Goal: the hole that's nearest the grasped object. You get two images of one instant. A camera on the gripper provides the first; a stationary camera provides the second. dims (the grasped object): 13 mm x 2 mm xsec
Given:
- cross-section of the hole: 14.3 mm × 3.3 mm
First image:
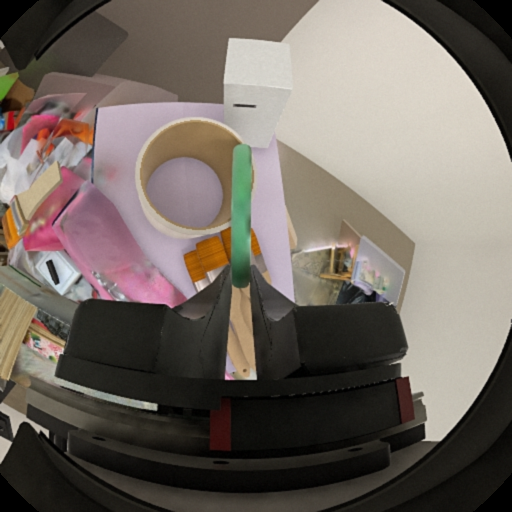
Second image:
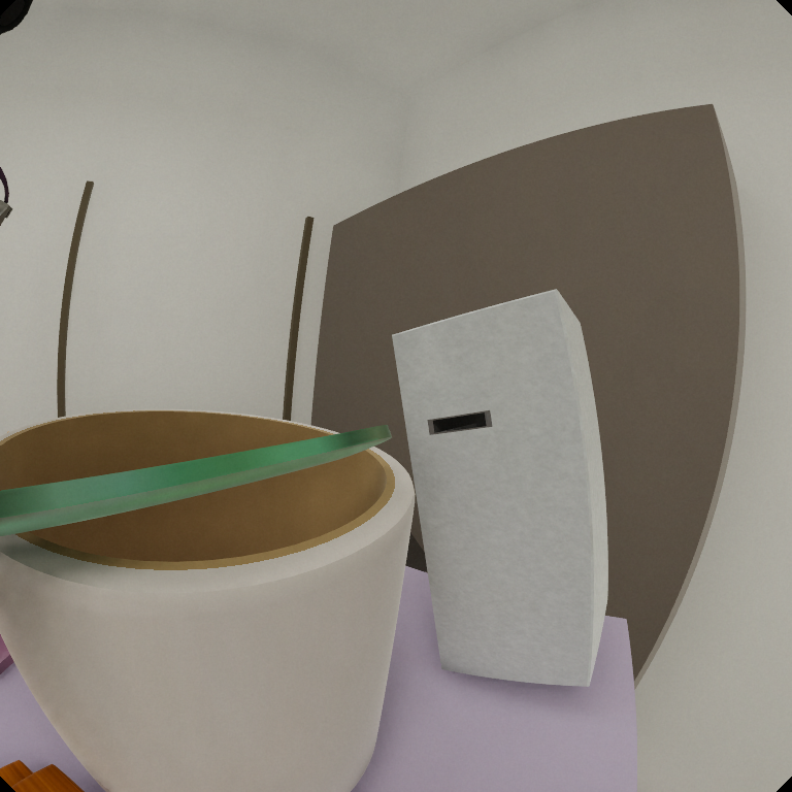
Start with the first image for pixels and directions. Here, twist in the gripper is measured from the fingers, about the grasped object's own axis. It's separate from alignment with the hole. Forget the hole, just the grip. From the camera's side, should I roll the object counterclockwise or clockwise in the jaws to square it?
clockwise

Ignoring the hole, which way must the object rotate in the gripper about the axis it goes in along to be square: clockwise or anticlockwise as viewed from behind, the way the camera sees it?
clockwise

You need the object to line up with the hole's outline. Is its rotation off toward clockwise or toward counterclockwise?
It's off toward counterclockwise.

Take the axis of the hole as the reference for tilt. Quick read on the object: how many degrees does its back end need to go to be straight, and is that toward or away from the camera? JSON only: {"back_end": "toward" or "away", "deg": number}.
{"back_end": "toward", "deg": 1.5}
